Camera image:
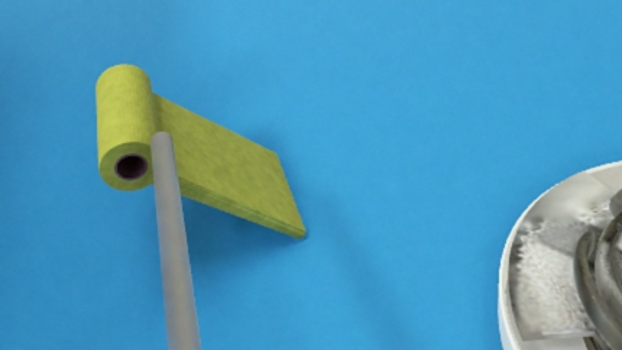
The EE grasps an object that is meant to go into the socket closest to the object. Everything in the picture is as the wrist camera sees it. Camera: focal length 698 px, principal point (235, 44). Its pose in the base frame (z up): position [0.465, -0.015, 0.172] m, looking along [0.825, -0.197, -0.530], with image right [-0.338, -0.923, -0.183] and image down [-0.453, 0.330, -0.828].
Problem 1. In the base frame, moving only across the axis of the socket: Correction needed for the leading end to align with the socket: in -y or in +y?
+y
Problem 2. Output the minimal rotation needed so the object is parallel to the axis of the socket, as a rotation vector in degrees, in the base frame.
[-1, -6, 1]
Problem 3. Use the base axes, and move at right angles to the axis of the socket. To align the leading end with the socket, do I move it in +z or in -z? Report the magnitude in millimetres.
7.4 mm -z
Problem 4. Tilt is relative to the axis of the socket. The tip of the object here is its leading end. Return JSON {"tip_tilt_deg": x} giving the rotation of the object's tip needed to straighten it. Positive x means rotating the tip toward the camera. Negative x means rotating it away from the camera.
{"tip_tilt_deg": 6}
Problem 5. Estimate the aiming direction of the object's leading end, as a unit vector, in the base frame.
[0.98, -0.17, -0.10]
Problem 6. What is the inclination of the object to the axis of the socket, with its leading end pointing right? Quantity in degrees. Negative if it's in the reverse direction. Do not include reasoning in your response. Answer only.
1
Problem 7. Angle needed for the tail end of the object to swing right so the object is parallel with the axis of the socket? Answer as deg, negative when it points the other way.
1
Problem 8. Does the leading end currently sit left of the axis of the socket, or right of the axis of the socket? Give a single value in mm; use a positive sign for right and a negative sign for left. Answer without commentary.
9.0
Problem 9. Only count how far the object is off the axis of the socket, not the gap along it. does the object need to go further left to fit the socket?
yes
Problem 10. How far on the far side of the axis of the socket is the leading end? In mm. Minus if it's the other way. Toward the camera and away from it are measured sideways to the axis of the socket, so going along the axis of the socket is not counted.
-8.9
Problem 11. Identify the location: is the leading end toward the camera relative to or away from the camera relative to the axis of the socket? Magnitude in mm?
8.9 mm toward
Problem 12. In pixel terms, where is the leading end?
(161, 140)
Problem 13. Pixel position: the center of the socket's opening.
(131, 167)
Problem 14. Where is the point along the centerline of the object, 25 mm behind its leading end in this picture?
(168, 197)
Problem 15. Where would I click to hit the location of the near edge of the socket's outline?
(129, 155)
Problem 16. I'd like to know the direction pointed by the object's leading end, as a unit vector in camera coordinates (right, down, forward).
[-0.16, -0.42, 0.89]
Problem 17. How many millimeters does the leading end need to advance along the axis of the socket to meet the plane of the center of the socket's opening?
1.4 mm
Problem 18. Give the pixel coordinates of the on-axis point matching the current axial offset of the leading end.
(131, 170)
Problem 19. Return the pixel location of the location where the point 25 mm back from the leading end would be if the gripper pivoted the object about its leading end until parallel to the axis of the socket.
(171, 204)
